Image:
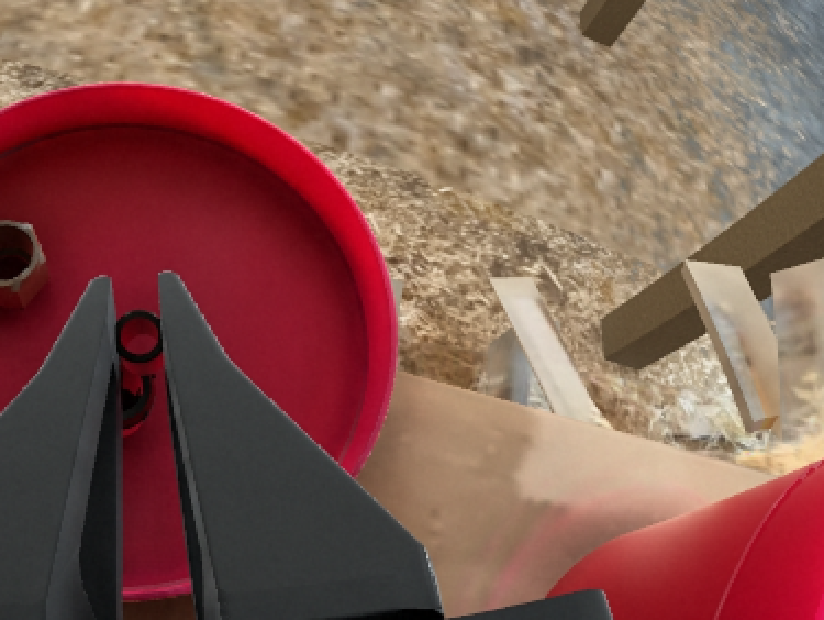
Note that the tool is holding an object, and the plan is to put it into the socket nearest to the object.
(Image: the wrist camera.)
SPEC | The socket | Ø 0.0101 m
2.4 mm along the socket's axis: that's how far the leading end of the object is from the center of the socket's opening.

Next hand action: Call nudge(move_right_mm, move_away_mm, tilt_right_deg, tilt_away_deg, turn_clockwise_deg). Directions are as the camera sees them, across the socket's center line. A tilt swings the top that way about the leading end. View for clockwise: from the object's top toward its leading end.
nudge(-5.0, -6.7, 4, 9, 0)
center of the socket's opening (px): (116, 386)
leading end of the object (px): (143, 351)
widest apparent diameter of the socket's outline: 52 px
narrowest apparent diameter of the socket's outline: 50 px
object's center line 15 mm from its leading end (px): (139, 335)
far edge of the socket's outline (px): (117, 361)
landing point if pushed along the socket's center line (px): (143, 355)
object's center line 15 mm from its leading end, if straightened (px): (146, 323)
